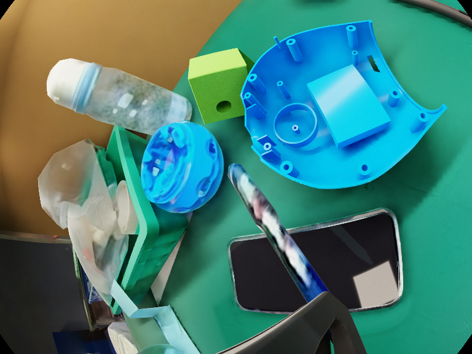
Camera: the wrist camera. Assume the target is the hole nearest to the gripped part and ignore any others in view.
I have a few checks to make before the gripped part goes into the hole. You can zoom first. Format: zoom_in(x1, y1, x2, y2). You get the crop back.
zoom_in(140, 70, 310, 240)
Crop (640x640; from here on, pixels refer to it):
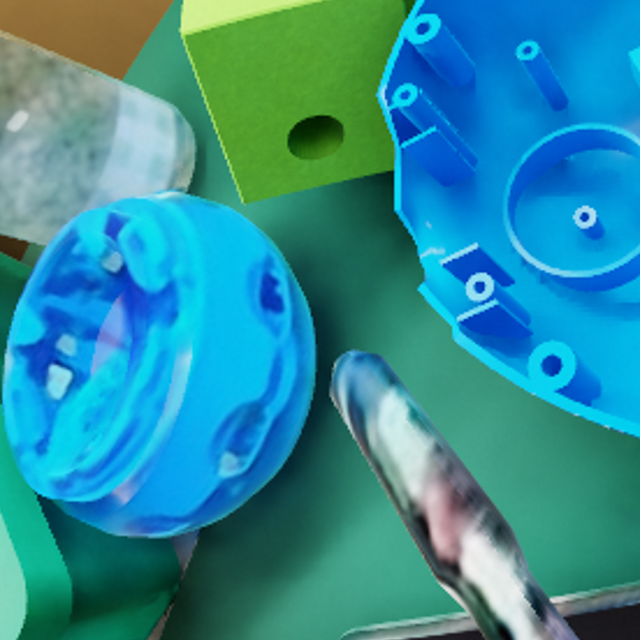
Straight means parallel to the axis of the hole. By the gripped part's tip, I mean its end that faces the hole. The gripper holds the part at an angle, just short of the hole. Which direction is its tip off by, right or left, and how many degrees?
Left, 15 degrees
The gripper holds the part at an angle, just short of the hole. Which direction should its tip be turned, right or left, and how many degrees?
Right, 15 degrees
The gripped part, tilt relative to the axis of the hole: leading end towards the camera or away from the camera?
away
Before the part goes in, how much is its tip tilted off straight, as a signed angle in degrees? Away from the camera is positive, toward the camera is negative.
+14°
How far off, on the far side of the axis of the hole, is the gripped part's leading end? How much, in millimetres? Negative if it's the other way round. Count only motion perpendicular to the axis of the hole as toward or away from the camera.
-1
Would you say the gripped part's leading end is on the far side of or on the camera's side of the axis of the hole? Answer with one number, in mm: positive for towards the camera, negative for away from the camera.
1
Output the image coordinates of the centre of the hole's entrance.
(316,138)
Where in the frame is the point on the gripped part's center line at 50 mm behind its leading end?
(475,554)
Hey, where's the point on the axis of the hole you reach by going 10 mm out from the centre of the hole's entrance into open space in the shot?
(320,160)
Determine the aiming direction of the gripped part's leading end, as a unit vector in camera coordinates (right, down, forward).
[-0.38, -0.58, 0.72]
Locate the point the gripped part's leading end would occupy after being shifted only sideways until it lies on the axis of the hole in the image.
(360,363)
